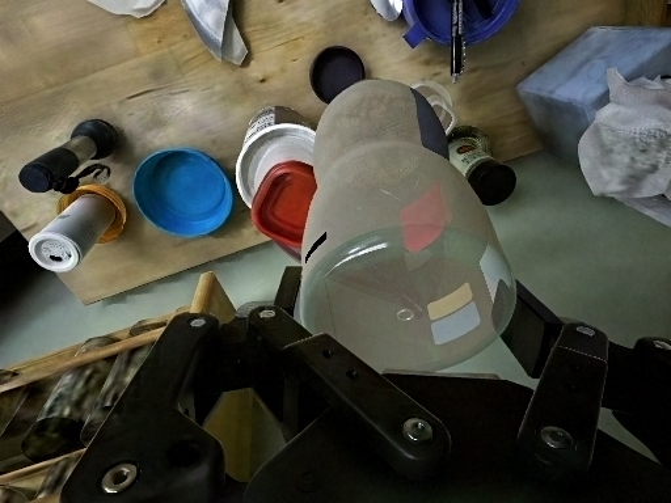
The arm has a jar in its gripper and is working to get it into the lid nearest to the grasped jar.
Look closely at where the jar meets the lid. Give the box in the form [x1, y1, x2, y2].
[260, 0, 650, 390]
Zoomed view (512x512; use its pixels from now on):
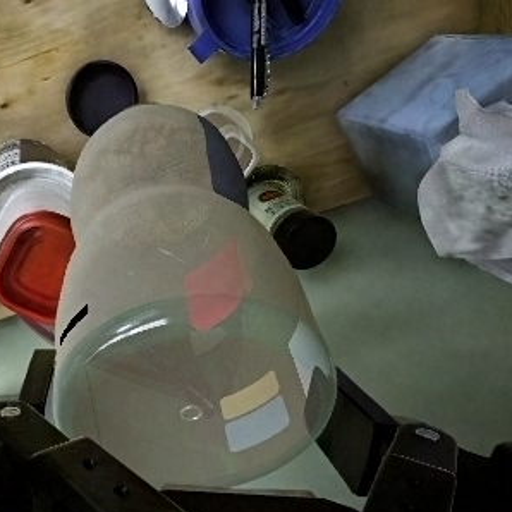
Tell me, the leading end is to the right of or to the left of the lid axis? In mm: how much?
Left, 2.3 mm
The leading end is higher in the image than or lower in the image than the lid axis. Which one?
Lower
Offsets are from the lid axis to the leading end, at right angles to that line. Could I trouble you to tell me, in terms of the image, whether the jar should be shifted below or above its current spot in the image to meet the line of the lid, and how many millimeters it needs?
Above, 5.6 mm
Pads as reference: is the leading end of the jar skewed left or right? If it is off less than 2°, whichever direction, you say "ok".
ok
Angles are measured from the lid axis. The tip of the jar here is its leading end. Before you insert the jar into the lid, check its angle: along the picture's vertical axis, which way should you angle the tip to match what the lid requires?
Down
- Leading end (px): (147, 154)
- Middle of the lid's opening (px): (103, 101)
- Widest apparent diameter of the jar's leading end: 102 px
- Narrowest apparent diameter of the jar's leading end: 96 px
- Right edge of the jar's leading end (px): (197, 156)
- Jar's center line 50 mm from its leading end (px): (154, 196)
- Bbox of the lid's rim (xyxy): [69, 63, 135, 136]
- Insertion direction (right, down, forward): [-0.14, -0.51, 0.85]
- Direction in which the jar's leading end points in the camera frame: [0.01, -0.67, 0.74]
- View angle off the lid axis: 10°
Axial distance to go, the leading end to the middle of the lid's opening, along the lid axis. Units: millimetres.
Can't tell exactly when looking along the axis: probably 173 to 223 mm. A side view would help.
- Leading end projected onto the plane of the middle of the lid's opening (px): (100, 108)
